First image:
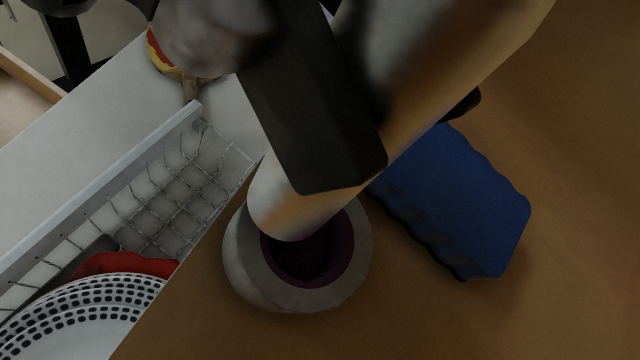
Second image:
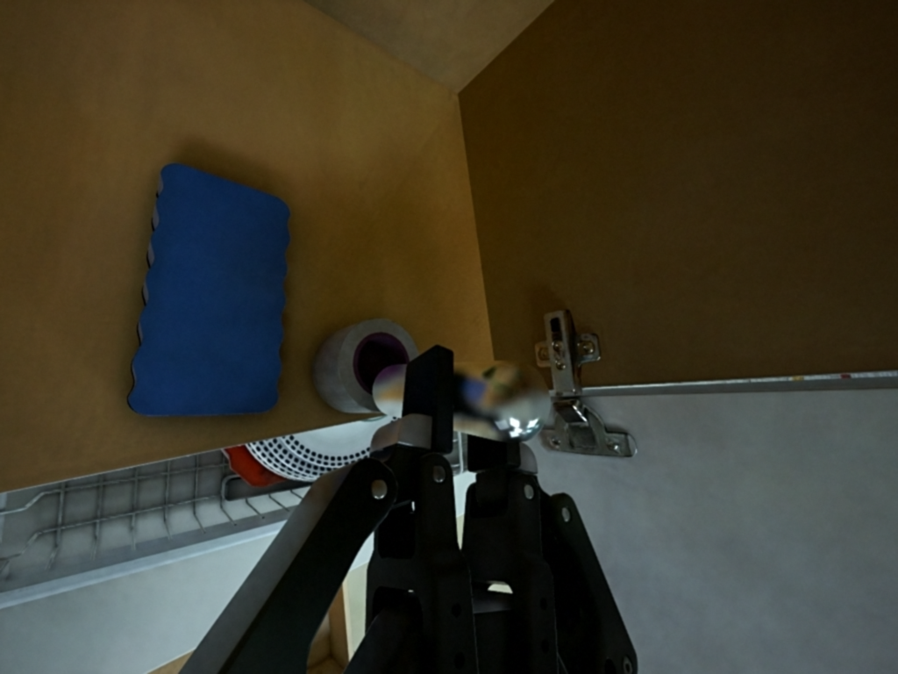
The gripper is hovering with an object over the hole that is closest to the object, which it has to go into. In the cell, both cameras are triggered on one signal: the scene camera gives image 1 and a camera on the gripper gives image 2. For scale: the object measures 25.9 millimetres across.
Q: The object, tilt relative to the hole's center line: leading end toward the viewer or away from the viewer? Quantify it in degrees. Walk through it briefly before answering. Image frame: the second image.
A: If it were straight, the object would be seen about 33° from end-on
It's seen about 26° from end-on
Its tail end leans 33 - 26 = 7° toward the viewer, so its leading end points away from the viewer
Final answer: 7° away
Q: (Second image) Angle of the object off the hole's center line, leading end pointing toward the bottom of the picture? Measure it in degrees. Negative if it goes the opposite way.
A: -4
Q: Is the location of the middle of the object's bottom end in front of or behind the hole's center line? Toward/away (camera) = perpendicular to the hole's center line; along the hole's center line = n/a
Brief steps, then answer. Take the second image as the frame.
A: The second image: leading end at (395, 390), hole at (383, 364)
The first image: leading end at (285, 204), hole at (309, 236)
Let g be the gap along the axis, d the offset away from the second image's camera, and s the offset downward in the second image
s ≈ 14.2 mm
In the second image it looks 3.7 mm out along the axis: 0.53 g + 0.85 d - 0.06 s = 3.7
In the first image it looks -2.3 mm out along the axis: 0.38 g - 0.79 d - 0.48 s = -2.3
Solving: g = 10.0 mm, d = -0.9 mm
Final answer: In front
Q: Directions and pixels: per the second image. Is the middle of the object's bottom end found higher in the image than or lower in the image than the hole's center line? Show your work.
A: Leading end at (395, 390), hole at (383, 364)
Gap along the axis ≈ 10.1 mm
Pushed straight in, it lands at (384, 390)
Its miss has a component of 26.6 px toward the bottom of the picture
Scale that way ≈ 1.88 px/mm
Offset = 26.6 / 1.88 = 14.1 mm
Final answer: Lower
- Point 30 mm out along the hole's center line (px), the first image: (345, 218)
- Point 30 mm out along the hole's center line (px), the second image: (416, 358)
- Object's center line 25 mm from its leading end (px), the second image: (419, 392)
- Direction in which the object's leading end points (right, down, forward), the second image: [-0.57, 0.08, 0.82]
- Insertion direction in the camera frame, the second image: [-0.66, 0.16, 0.73]
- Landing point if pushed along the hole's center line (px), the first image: (277, 211)
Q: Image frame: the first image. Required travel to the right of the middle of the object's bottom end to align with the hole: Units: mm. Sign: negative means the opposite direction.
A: 11.7
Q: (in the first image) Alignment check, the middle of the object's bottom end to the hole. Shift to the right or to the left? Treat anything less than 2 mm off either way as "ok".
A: Right
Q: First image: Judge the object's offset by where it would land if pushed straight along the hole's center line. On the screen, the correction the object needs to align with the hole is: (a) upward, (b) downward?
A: (b) downward
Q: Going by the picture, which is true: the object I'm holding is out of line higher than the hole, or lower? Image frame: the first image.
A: higher
